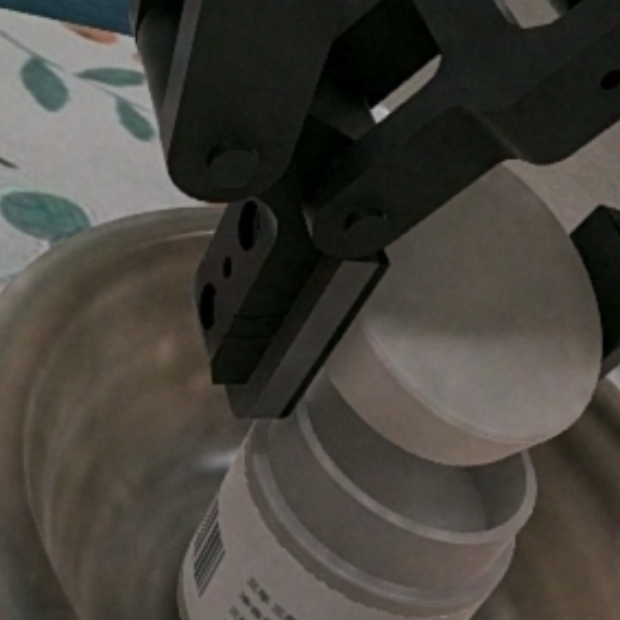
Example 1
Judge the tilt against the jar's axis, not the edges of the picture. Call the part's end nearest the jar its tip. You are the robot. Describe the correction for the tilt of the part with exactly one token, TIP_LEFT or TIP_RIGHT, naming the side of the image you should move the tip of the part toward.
TIP_RIGHT

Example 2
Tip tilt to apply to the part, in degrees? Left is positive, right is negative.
-18°

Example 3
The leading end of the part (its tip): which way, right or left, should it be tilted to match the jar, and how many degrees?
Right, 18°

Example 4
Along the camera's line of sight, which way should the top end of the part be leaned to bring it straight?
Away from the camera

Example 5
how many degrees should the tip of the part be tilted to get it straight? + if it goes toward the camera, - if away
+18°

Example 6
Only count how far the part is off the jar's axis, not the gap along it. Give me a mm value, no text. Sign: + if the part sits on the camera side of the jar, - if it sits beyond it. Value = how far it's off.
-9.2

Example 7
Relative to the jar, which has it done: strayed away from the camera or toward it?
away

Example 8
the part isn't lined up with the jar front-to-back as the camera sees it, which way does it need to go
forward, toward the camera

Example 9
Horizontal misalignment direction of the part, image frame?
left

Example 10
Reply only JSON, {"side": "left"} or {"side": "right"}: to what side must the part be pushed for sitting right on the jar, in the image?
{"side": "right"}

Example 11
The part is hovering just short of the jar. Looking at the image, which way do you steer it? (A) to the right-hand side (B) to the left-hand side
A
